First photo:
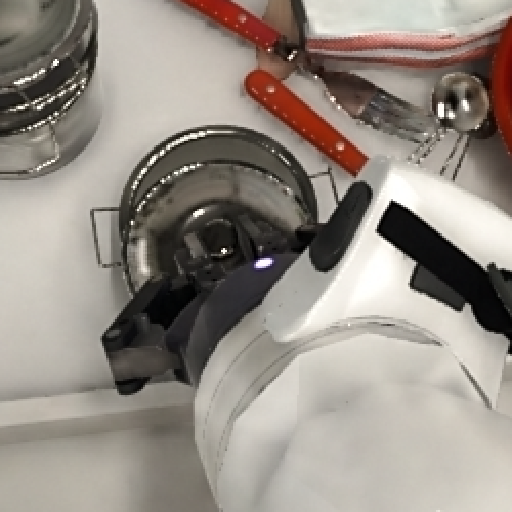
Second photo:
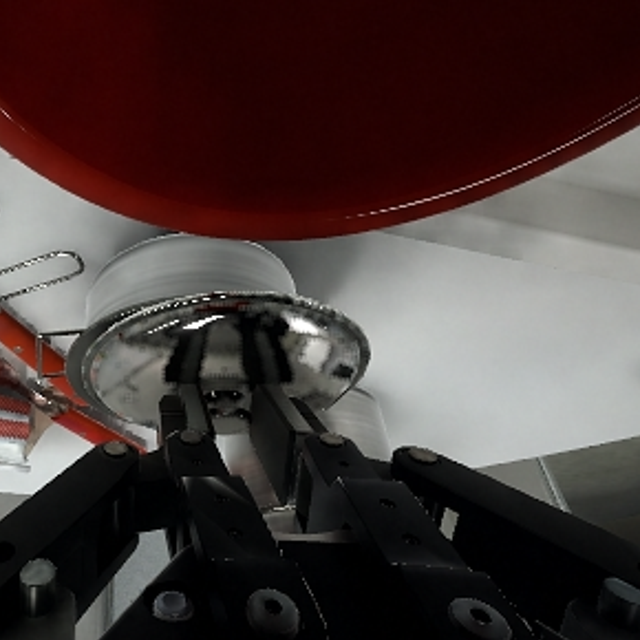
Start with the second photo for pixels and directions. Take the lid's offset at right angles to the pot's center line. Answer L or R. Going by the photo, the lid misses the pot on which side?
R

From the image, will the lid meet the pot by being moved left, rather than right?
Yes

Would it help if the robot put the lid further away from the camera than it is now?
Yes
